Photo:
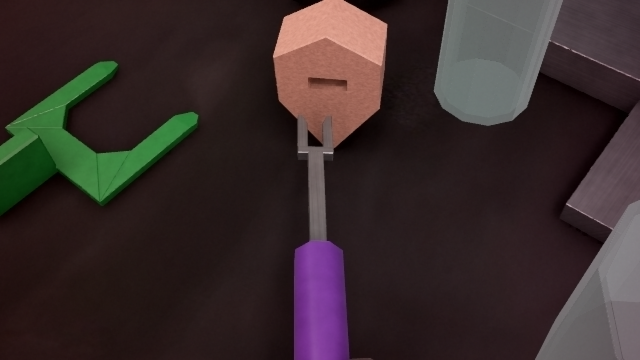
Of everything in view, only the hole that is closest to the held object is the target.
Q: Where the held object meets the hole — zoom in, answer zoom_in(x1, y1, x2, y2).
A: zoom_in(200, 30, 420, 250)
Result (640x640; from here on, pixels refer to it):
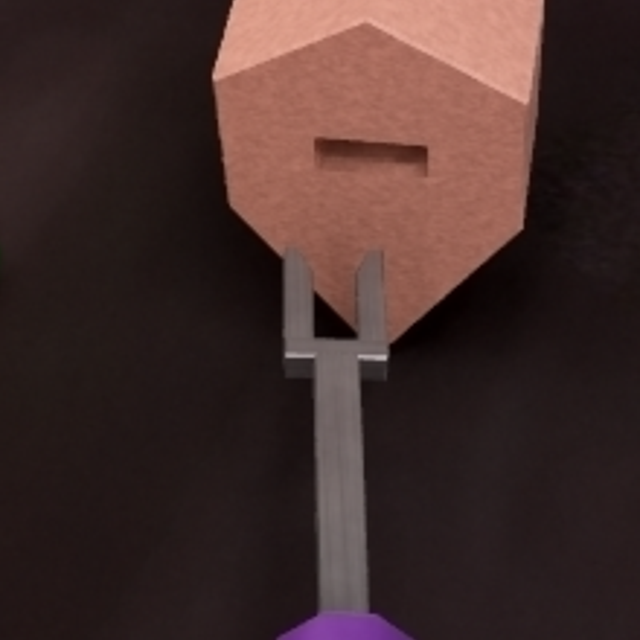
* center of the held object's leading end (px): [332, 257]
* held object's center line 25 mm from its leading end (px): [336, 383]
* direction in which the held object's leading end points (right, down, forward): [-0.03, -0.73, 0.68]
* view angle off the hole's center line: 45°
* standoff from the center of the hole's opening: 11.8 mm
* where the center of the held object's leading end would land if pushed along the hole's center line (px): [345, 198]

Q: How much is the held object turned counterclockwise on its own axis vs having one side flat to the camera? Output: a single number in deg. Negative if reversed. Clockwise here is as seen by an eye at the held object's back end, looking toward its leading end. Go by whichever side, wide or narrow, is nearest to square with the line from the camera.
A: -5

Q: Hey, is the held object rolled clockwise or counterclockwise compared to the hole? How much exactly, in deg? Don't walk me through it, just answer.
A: 6° clockwise

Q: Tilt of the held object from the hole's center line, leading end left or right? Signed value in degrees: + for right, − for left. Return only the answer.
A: -9

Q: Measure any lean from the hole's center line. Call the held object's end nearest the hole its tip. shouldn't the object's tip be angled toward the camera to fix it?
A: yes

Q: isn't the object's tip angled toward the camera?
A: no

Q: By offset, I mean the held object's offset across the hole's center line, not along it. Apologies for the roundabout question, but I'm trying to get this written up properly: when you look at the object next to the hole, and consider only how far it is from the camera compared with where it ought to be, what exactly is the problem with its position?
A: It's too far from the camera
